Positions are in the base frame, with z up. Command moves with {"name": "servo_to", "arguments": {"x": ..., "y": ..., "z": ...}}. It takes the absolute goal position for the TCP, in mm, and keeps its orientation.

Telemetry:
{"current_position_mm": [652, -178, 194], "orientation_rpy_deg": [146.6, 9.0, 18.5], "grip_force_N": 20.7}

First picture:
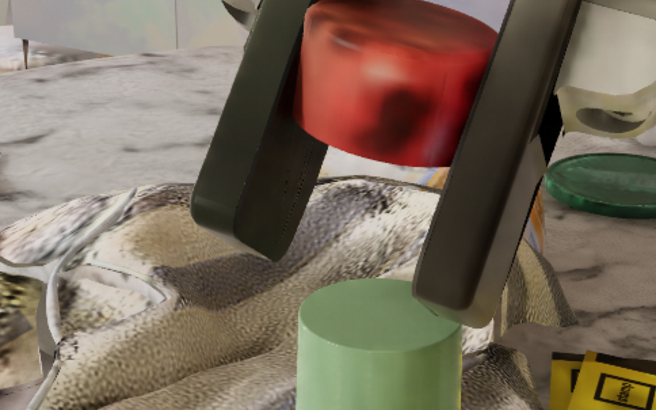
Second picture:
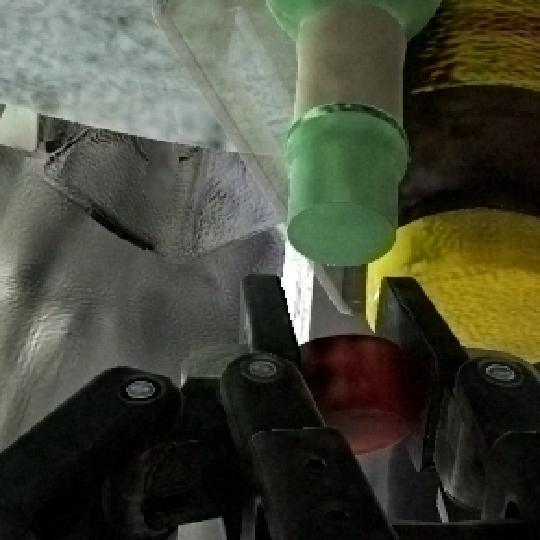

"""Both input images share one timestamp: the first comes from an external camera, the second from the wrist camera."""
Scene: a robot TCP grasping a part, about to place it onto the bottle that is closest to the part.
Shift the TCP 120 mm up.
{"name": "servo_to", "arguments": {"x": 652, "y": -178, "z": 314}}
